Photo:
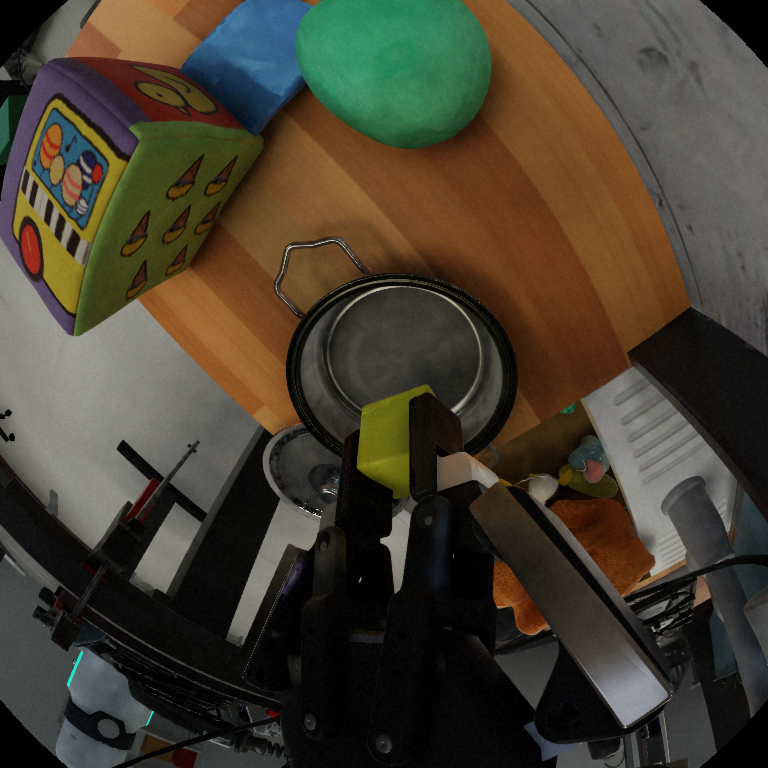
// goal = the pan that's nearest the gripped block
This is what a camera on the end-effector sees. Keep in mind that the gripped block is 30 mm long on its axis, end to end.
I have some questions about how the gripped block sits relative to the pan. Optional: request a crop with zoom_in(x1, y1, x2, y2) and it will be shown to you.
zoom_in(110, 220, 520, 630)
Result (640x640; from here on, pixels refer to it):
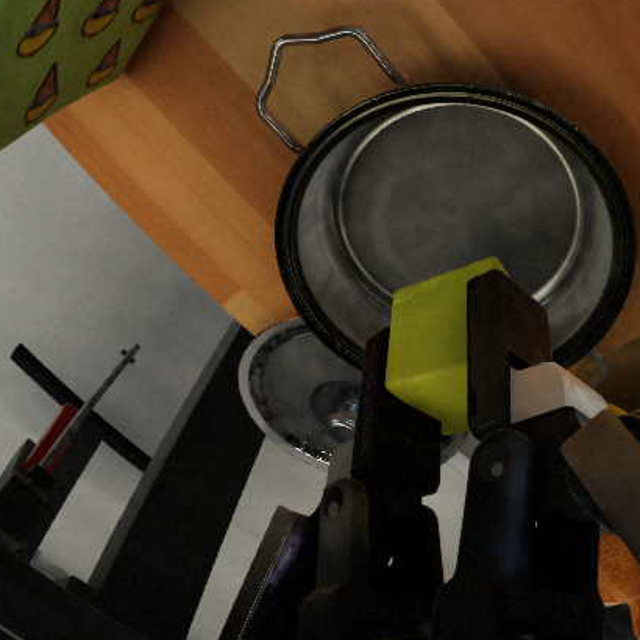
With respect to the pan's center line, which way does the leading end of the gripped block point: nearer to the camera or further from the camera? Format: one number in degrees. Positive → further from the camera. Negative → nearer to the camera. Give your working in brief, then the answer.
Leading end at (468, 304)
10 mm back along its center line: (468, 335)
If it were straight, that would be at (466, 328)
The difference has a component of 7.7 px further from the camera
At about 3.1 px/mm, that's 7.7 / 3.1 = 2.5 mm
Its tail end leans asin(2.5 / 10) = 14° that way, so its leading end points nearer to the camera
Final answer: -14
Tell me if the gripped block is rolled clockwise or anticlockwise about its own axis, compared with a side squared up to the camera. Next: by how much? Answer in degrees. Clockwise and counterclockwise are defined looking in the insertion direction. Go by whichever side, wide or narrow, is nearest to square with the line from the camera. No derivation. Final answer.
26° anticlockwise
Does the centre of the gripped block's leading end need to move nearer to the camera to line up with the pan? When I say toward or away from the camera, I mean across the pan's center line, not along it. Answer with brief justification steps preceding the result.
Leading end at (468, 304), pan at (451, 268)
Gap along the axis ≈ 7.5 mm
Pushed straight in, it lands at (469, 288)
Its miss has a component of 18.2 px further from the camera
Scale that way ≈ 3.06 px/mm
Offset = 18.2 / 3.06 = 5.9 mm
Final answer: Yes
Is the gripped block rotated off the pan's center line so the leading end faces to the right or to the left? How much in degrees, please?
5° left
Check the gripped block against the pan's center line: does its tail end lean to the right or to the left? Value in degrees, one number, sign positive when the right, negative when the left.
5
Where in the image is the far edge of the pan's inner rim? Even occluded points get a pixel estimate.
(439, 393)
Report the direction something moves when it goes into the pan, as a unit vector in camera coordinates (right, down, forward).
[0.11, -0.51, 0.85]
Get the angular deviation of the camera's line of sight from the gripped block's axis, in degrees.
51
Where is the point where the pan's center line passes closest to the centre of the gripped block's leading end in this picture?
(449, 283)
